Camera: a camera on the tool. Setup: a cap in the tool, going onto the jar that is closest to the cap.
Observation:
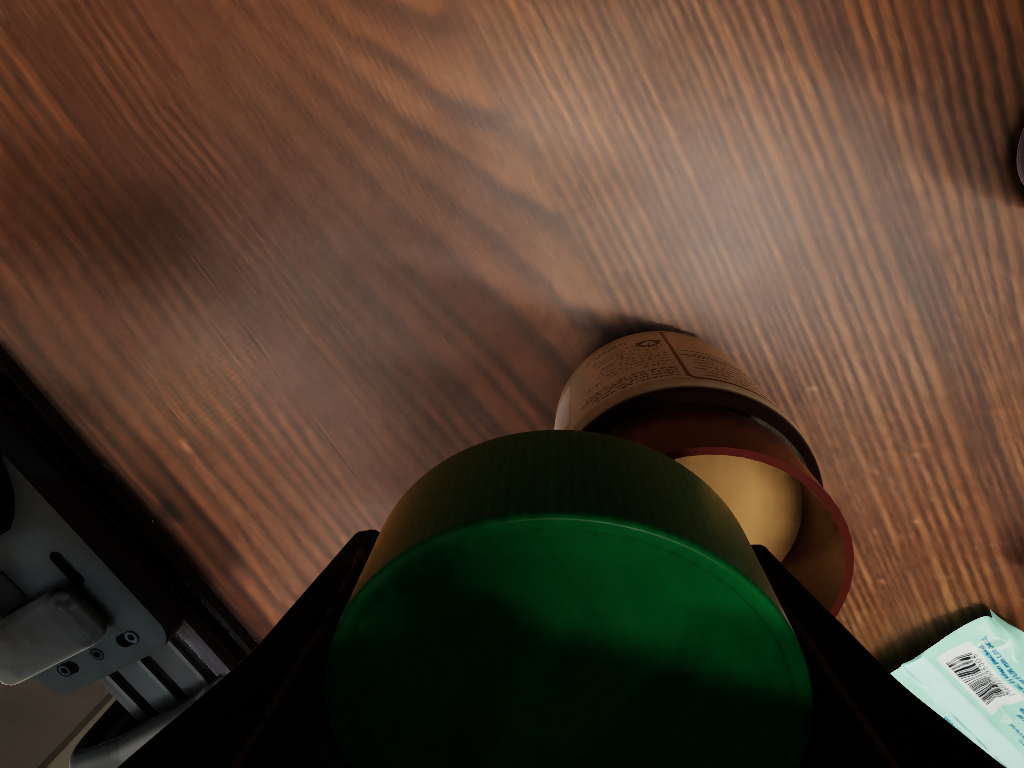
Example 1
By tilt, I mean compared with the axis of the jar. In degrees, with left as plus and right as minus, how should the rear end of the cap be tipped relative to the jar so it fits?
+2°

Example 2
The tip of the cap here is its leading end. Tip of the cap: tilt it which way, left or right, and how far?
2° to the right

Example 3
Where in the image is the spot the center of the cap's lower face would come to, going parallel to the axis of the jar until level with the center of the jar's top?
(561, 536)

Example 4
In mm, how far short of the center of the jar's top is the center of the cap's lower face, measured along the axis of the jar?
19.9 mm

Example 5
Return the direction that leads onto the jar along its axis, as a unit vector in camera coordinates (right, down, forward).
[0.10, -0.34, 0.94]

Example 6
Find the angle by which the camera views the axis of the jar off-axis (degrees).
40 degrees

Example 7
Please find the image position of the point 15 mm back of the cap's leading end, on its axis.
(559, 674)

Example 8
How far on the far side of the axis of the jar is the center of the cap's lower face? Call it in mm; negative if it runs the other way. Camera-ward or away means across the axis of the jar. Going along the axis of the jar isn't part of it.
-12.9

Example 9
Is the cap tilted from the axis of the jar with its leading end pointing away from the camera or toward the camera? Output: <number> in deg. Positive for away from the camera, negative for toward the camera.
-1

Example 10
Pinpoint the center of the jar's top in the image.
(702, 573)

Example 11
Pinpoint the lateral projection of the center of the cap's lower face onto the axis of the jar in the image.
(727, 648)

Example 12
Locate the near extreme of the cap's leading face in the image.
(521, 431)

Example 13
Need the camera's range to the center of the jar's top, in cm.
12.9 cm

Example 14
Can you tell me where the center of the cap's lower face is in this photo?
(559, 603)
